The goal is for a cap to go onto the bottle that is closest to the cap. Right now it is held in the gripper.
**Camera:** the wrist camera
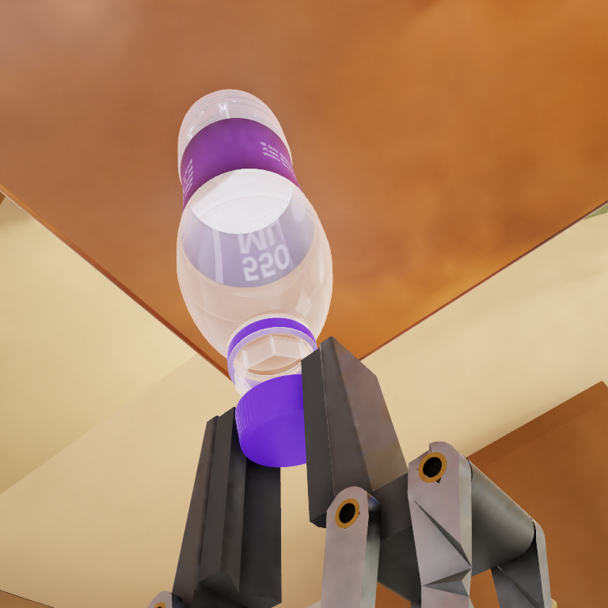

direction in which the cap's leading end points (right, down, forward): [-0.18, -0.69, 0.70]
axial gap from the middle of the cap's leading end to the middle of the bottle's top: 11 mm
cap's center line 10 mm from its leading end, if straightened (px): [293, 432]
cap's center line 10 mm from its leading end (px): [293, 435]
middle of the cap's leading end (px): [287, 407]
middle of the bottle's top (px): [278, 383]
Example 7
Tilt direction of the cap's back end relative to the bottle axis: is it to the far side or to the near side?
far side
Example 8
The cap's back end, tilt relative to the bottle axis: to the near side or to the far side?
far side
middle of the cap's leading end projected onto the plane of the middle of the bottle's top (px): [282, 382]
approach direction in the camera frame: [-0.17, -0.59, 0.79]
